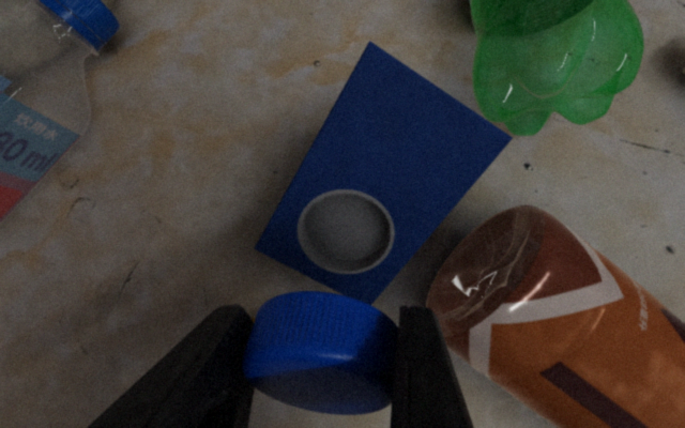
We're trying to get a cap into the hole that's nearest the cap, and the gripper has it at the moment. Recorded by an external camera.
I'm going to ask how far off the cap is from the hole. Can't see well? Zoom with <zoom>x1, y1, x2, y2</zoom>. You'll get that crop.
<zoom>110, 8, 530, 428</zoom>
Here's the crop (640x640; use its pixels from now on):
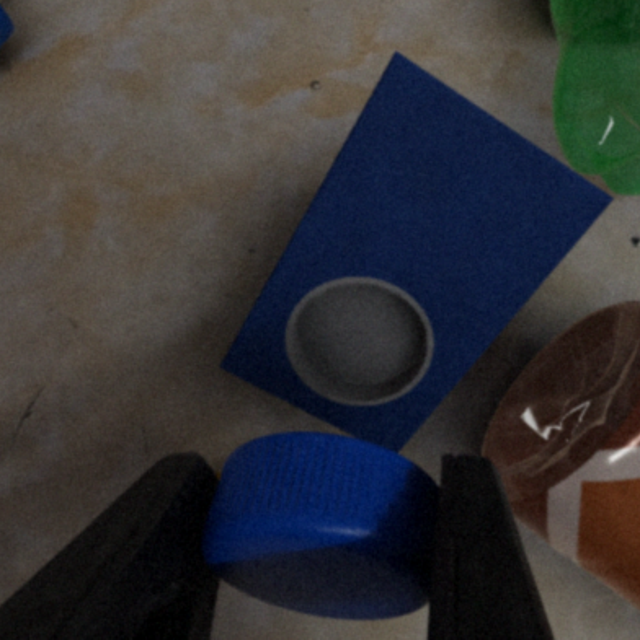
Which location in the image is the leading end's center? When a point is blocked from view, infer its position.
(331, 494)
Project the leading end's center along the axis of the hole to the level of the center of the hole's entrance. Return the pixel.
(356, 327)
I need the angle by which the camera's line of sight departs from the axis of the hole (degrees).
30 degrees
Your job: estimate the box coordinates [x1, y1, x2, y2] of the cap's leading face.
[223, 430, 443, 543]
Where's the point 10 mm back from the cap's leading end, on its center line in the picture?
(317, 572)
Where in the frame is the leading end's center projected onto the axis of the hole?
(337, 518)
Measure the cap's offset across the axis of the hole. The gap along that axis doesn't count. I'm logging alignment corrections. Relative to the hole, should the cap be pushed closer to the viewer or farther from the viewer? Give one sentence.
It should be pushed farther from the viewer.
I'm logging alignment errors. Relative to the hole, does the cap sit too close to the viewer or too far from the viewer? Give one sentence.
It sits too close to the viewer.
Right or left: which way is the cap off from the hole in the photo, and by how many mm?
Left, 1.1 mm
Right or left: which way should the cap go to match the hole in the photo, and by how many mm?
Right, 1.1 mm
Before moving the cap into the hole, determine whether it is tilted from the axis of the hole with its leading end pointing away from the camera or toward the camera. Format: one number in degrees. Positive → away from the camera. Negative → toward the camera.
-17
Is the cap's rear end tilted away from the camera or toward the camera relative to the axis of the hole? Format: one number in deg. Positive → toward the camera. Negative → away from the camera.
-17
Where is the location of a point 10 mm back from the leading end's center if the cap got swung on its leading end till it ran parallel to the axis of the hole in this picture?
(322, 559)
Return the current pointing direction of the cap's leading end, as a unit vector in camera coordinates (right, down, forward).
[0.14, -0.68, 0.72]
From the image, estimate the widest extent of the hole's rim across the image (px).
136 px
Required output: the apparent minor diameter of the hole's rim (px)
117 px
